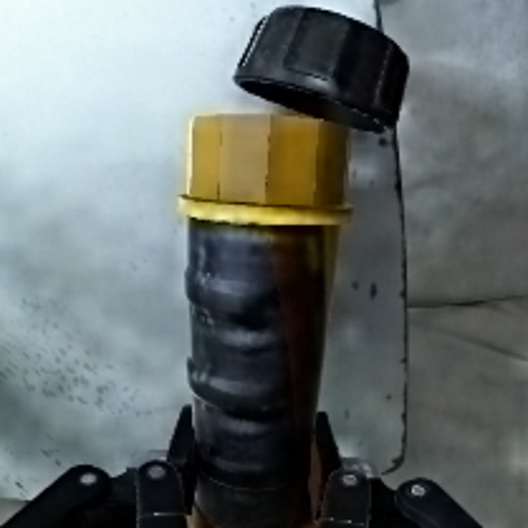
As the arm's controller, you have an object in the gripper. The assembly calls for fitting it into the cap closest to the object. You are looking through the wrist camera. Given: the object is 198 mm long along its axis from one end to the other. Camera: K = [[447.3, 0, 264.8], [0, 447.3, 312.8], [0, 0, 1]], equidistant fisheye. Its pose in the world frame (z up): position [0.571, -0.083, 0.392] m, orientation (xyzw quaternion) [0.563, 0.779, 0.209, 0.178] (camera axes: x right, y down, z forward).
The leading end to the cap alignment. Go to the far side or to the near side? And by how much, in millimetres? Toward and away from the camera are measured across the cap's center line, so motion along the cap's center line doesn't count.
Can't tell exactly from this view: probably between 5.0 mm to the far side and 29.0 mm to the far side. A closer look or another angle would help.
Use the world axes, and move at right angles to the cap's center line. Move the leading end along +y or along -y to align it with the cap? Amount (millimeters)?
+y, 10.8 mm
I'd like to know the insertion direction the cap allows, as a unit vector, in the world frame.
[-0.98, 0.00, -0.21]
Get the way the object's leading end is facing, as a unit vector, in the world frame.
[-0.94, -0.25, -0.22]
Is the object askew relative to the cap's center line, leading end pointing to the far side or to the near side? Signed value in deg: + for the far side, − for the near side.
0
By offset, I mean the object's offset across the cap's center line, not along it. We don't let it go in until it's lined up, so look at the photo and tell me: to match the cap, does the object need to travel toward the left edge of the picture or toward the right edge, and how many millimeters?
Toward the right edge, 10.1 mm
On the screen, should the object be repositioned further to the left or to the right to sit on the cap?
It should be repositioned further to the right.
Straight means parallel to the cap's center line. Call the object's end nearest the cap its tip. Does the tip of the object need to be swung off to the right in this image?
Yes.
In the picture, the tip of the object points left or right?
left
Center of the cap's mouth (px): [312, 106]
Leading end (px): [271, 123]
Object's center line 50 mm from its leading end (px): [261, 292]
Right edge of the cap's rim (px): [384, 132]
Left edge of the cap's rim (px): [239, 84]
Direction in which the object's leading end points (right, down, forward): [0.06, -0.94, -0.33]
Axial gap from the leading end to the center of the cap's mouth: 10.1 mm
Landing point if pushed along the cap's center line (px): [282, 90]
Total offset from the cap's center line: 16.1 mm
